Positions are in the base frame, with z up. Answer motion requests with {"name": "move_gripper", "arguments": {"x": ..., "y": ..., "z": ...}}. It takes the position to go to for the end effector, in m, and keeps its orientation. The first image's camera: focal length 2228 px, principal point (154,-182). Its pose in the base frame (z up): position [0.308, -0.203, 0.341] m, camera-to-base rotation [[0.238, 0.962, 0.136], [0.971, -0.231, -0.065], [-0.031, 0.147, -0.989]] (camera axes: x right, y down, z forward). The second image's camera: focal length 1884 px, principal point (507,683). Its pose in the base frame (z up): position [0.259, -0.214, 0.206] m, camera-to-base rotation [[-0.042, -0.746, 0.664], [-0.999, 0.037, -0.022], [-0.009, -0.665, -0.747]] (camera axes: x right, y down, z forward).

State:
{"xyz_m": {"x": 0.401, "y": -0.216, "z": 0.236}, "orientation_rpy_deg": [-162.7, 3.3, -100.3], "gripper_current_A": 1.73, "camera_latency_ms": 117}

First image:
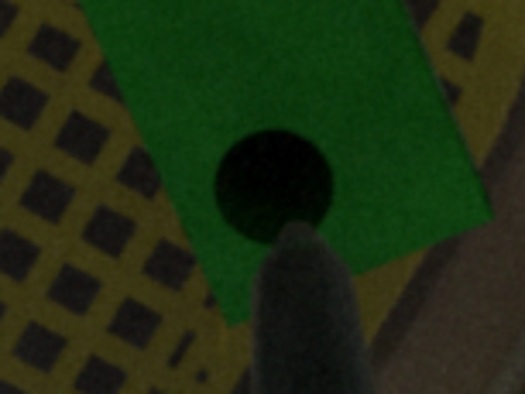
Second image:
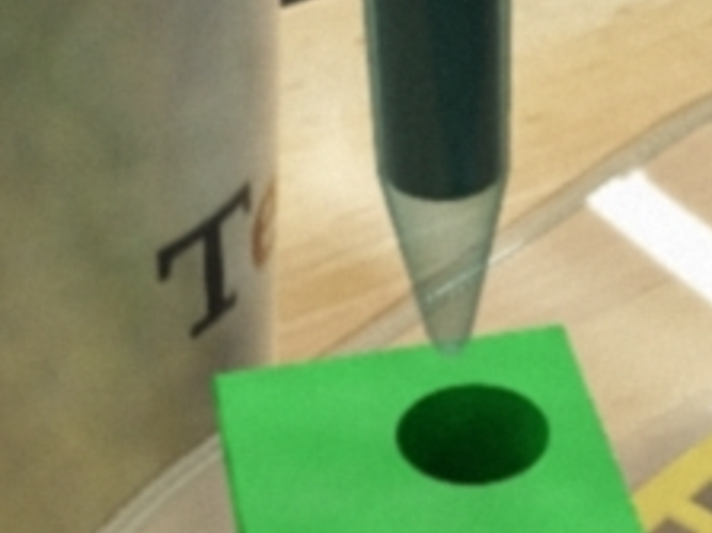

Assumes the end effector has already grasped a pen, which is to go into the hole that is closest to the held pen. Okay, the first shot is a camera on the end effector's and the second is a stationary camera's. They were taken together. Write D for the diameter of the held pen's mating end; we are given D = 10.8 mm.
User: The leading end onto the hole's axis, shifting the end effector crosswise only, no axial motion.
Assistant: {"name": "move_gripper", "arguments": {"x": 0.397, "y": -0.218, "z": 0.236}}
